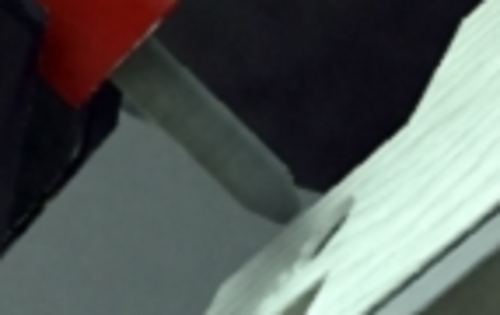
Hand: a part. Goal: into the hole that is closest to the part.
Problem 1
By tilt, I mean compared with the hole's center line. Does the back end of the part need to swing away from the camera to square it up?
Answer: No
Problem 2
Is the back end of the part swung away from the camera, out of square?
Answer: Yes
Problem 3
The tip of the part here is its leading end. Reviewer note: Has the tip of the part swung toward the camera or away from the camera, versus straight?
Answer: The tip has swung 7° toward the camera.
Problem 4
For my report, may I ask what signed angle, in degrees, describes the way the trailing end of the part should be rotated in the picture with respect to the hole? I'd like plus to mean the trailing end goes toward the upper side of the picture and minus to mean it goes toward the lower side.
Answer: -5°
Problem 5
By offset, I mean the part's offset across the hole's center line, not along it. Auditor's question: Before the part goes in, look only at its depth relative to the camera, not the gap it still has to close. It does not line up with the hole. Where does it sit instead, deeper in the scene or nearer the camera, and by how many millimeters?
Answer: Deeper in the scene, 10.2 mm
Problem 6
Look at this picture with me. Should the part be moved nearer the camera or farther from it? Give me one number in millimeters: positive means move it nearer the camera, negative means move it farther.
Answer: +10.2 mm
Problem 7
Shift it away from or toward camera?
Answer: Toward
